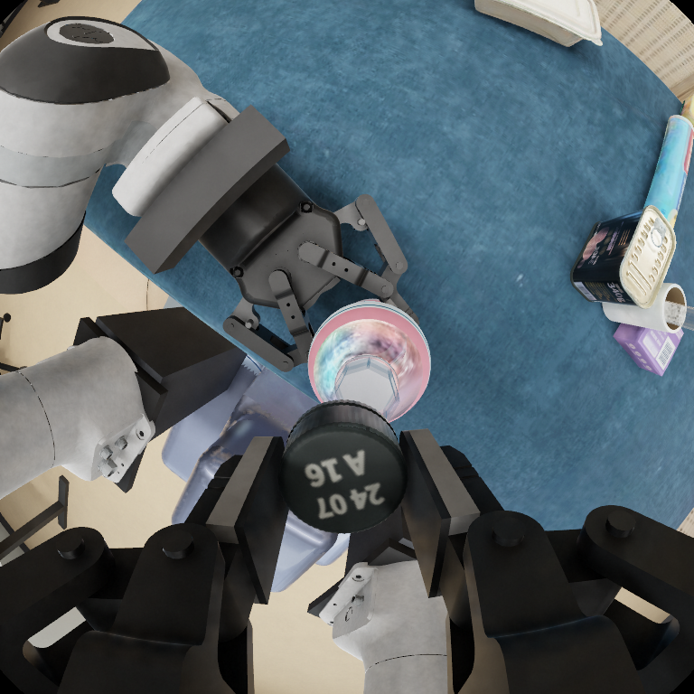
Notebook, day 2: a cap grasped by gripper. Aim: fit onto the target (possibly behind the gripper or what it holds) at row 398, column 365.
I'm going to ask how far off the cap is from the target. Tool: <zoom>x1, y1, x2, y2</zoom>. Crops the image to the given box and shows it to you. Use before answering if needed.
<zoom>270, 280, 490, 500</zoom>
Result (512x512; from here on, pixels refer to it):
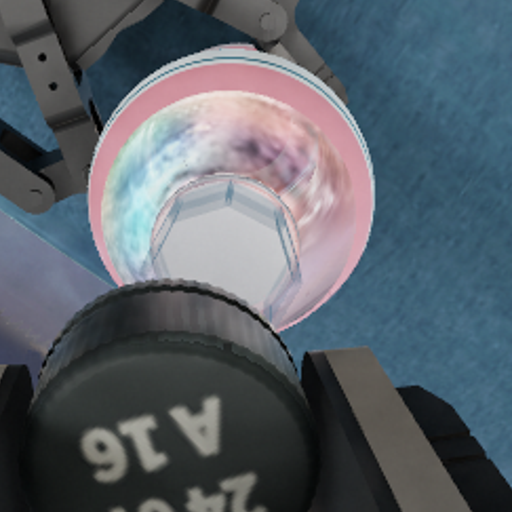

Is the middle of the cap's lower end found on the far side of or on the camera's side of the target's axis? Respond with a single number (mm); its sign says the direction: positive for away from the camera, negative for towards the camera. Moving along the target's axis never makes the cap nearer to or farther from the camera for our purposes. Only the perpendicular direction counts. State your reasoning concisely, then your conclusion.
Leading end at (168, 401), target at (221, 276)
Gap along the axis ≈ 34.2 mm
Pushed straight on, it lands at (191, 303)
Its miss has a component of 31.5 px away from the camera
Scale that way ≈ 5.87 px/mm
Offset = 31.5 / 5.87 = 5.4 mm
So: +5.4

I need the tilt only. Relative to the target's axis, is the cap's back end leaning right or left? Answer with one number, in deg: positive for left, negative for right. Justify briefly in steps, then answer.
Leading end at (168, 401)
10 mm back along its center line: (169, 439)
If it were straight, that would be at (158, 444)
The difference has a component of 9.7 px right
At about 9.37 px/mm, that's 9.7 / 9.37 = 1.0 mm
Its back end leans asin(1.0 / 10) = 6° that way, so its leading end points left
So: -6

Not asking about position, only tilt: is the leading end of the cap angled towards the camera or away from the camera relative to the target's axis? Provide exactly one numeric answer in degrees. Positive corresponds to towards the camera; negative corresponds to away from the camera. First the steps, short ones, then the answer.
Leading end at (168, 401)
10 mm back along its center line: (169, 439)
If it were straight, that would be at (158, 444)
The difference has a component of 6.0 px towards the camera
At about 7.8 px/mm, that's 6.0 / 7.8 = 0.8 mm
Its back end leans asin(0.8 / 10) = 5° that way, so its leading end points away from the camera
So: -5

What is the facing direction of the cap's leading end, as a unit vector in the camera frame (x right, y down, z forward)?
[-0.02, -0.10, 0.99]

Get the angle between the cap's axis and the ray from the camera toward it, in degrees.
25

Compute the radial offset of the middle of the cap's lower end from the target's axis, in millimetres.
6.6
